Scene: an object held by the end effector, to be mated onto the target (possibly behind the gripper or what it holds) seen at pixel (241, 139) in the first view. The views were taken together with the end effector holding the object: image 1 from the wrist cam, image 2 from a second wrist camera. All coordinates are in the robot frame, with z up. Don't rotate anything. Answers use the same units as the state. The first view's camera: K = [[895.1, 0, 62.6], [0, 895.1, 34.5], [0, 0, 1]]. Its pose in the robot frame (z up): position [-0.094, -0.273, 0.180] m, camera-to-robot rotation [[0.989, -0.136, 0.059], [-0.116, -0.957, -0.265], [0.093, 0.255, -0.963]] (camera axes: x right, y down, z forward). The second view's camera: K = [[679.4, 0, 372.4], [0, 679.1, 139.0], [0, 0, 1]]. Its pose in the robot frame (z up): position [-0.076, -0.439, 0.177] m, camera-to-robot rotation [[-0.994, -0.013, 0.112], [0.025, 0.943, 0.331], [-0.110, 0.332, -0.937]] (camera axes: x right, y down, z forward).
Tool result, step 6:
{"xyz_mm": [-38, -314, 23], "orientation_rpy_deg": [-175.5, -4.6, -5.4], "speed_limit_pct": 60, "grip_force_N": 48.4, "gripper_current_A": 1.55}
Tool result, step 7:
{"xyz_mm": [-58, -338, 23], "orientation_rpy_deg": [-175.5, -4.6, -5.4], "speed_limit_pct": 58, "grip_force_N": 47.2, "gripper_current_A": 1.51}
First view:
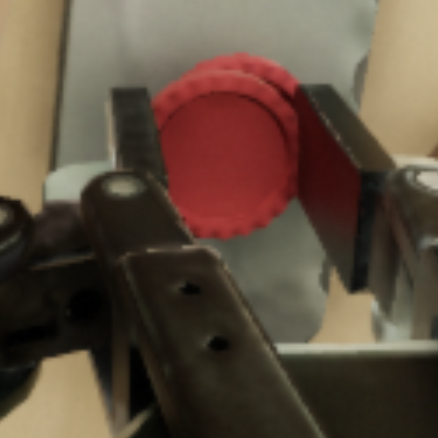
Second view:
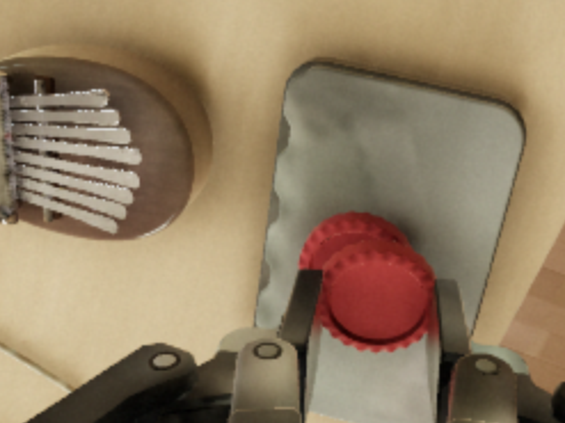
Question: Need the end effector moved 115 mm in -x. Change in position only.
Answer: [-115, 0, 0]

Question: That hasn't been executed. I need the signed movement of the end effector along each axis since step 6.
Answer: [-20, -24, 0]
